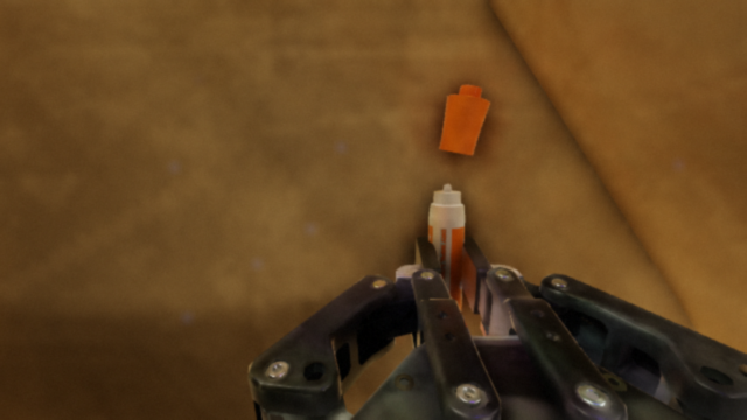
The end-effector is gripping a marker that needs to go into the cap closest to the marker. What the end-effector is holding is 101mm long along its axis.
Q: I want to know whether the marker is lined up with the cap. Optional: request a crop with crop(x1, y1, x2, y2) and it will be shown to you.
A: crop(350, 120, 510, 280)
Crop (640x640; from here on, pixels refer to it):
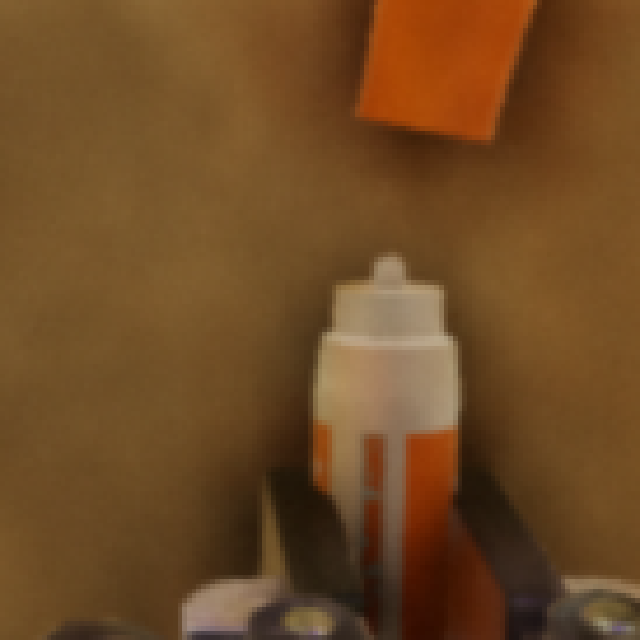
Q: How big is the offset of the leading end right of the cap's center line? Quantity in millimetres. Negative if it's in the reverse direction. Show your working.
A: Leading end at (389, 255), cap at (422, 129)
Gap along the axis ≈ 15.2 mm
Pushed straight in, it lands at (420, 128)
Its miss has a component of 2.1 px left
Scale that way ≈ 8.82 px/mm
Offset = 2.1 / 8.82 = 0.2 mm
Final answer: -0.2
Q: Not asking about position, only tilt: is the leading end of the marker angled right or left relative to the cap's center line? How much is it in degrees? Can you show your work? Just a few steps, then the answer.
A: Leading end at (389, 255)
30 mm back along its center line: (382, 497)
If it were straight, that would be at (333, 489)
The difference has a component of 50.0 px right
At about 8.24 px/mm, that's 50.0 / 8.24 = 6.1 mm
Its rear end leans asin(6.1 / 30) = 12° that way, so its leading end points left
Final answer: Left, 12 degrees
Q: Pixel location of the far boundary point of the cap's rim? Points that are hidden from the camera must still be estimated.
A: (422, 128)
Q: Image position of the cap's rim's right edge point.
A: (484, 141)
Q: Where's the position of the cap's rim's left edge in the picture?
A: (362, 117)
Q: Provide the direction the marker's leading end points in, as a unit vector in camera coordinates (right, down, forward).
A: [-0.01, -0.98, -0.17]
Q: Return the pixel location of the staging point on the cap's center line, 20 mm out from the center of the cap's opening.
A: (381, 297)
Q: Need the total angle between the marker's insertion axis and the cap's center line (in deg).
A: 12 degrees
